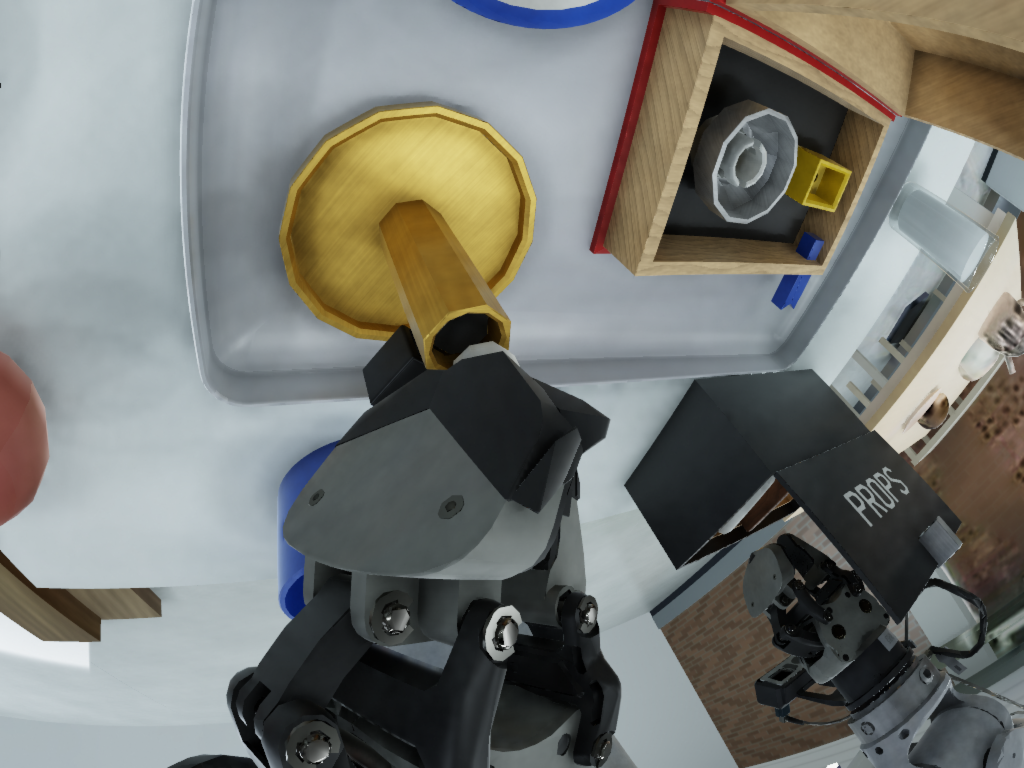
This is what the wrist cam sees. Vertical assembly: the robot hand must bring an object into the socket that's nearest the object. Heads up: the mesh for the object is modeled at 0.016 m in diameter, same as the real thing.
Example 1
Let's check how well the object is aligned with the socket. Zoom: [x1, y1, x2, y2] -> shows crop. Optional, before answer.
[390, 270, 540, 420]
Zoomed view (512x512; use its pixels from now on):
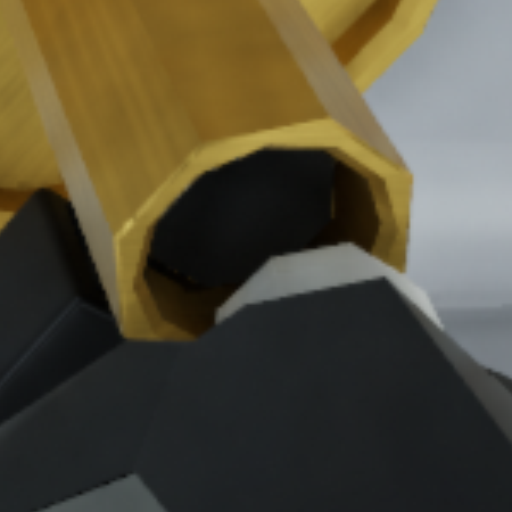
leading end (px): (308, 316)
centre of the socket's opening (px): (268, 257)
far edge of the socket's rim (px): (308, 336)
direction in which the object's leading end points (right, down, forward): [-0.33, -0.71, 0.62]
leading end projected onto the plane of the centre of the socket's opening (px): (294, 290)
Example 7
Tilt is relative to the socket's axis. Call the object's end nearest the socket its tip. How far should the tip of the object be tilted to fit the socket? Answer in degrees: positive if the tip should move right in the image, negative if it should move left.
-3°
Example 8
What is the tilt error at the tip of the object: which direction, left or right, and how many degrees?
Right, 3°
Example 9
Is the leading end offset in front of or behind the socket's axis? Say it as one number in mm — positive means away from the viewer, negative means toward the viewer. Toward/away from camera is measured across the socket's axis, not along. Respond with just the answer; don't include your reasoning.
4
